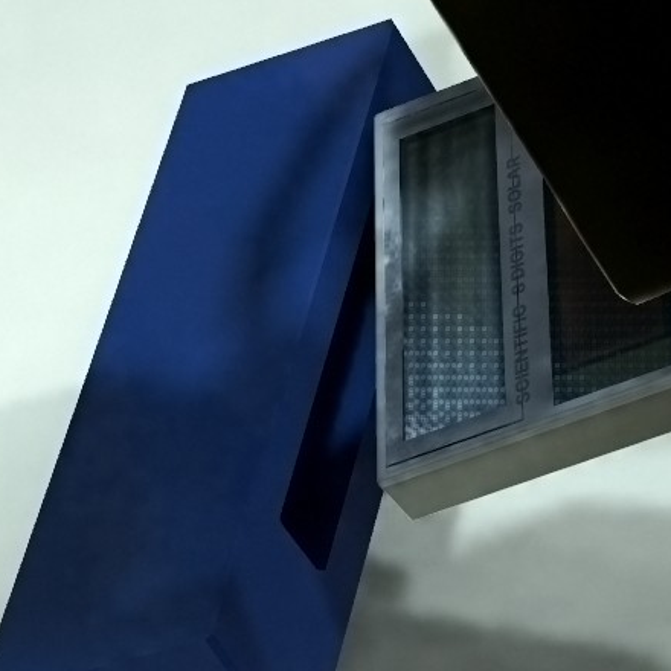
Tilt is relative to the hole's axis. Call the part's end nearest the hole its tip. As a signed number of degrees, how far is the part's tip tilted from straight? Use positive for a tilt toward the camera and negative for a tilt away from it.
+9°
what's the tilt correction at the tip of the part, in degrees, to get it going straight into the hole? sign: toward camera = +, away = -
-9°
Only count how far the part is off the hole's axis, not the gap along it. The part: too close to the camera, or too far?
Too far
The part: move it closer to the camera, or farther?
Closer
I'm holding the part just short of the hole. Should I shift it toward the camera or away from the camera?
I should shift it toward the camera.
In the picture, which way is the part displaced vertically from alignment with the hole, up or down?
Up
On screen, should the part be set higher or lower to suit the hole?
lower
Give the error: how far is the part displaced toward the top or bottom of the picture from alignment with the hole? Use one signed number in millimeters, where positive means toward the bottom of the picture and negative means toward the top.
-4.3 mm
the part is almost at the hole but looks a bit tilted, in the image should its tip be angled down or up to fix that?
its tip should be angled up.
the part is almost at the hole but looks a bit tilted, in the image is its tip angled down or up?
its tip is angled down.
